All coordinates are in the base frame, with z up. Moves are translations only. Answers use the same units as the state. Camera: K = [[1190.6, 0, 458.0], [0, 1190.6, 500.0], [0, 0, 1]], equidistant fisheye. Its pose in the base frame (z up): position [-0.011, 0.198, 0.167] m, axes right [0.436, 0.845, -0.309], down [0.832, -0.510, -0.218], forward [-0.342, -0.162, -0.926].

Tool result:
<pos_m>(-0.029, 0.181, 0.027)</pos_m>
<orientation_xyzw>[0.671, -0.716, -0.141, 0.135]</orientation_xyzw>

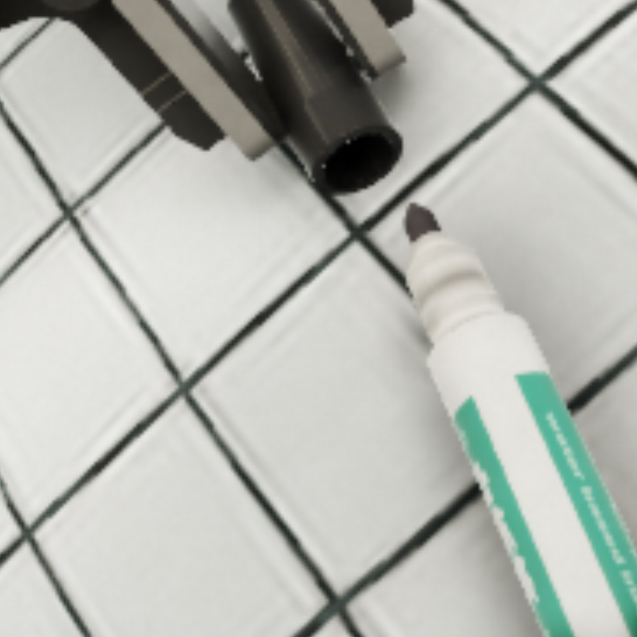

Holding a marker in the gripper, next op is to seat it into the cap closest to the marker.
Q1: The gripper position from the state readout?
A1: (-0.029, 0.181, 0.027)

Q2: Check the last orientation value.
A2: [0.671, -0.716, -0.141, 0.135]
